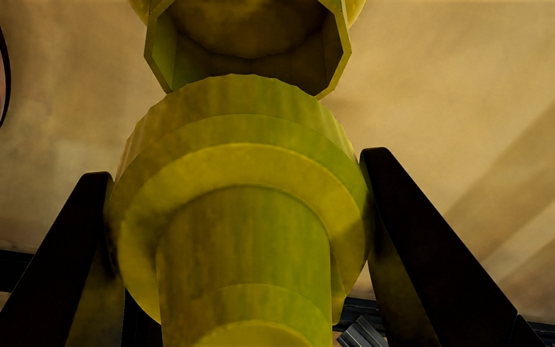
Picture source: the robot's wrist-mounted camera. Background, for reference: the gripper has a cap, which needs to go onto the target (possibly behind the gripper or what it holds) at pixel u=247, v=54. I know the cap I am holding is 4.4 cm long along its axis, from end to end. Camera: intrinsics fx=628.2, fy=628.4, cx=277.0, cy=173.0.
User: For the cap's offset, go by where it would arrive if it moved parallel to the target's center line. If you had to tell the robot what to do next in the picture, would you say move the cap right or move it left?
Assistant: I'd say move it right.
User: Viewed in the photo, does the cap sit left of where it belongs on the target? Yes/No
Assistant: Yes
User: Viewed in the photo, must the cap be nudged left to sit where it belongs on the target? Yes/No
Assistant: No
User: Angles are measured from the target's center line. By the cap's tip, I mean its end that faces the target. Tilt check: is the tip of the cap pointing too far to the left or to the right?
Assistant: left
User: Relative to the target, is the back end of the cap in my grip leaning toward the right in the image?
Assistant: Yes
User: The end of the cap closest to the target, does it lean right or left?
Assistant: It leans left.
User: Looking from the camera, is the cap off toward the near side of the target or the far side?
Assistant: Far side
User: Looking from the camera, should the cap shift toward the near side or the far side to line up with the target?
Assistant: Near side
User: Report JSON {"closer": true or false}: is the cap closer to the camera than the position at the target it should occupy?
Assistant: {"closer": false}
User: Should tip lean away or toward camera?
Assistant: toward
